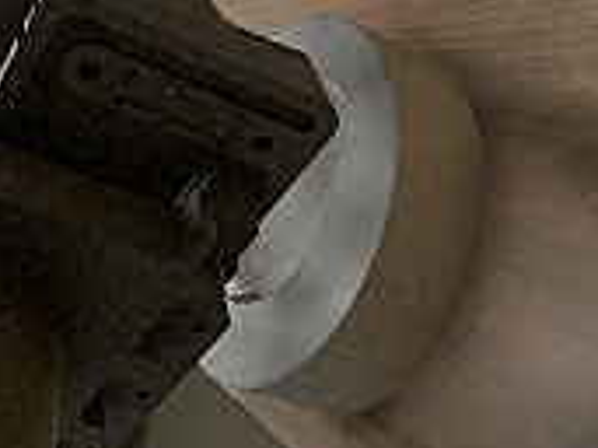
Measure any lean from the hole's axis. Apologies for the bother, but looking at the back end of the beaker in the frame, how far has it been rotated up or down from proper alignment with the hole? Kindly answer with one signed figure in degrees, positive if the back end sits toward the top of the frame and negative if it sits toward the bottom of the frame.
+8°
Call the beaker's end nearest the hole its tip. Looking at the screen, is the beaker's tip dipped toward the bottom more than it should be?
Yes
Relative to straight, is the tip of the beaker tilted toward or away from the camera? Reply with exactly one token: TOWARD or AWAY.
TOWARD
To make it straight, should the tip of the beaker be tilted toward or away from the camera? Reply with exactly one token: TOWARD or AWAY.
AWAY
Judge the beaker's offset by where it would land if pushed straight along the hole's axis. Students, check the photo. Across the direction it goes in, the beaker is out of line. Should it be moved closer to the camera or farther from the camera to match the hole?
Farther
